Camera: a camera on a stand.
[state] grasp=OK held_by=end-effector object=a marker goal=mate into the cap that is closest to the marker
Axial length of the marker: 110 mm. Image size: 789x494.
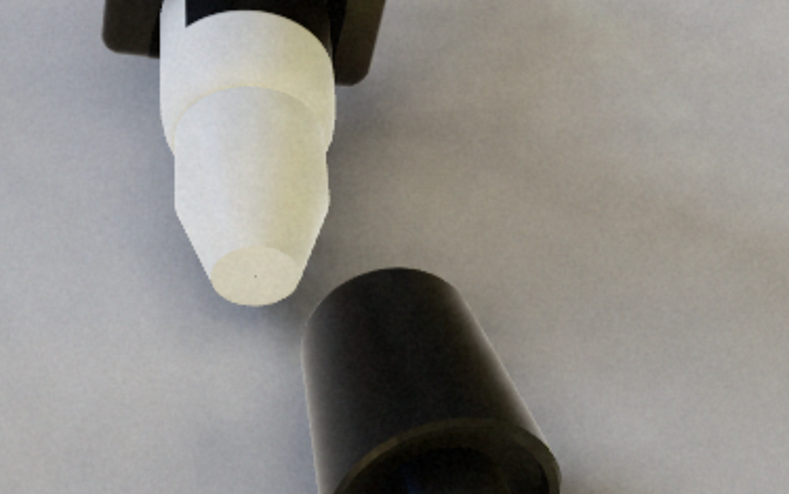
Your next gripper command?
Swing the marker's back end 9° left and 10° away from the camera, pivoting on its leading end. Shift the marker 0.0097 m right and 0.0008 m away from the camera. Then guide it straight in.
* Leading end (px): (255, 276)
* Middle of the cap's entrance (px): (387, 338)
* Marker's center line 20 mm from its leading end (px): (250, 132)
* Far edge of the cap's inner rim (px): (403, 398)
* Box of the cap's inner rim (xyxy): [304, 270, 468, 402]
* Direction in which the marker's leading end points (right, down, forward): [0.20, 0.73, -0.65]
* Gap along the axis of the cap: 0.0132 m
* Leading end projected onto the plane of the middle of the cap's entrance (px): (277, 362)
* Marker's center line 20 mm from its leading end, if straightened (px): (227, 164)
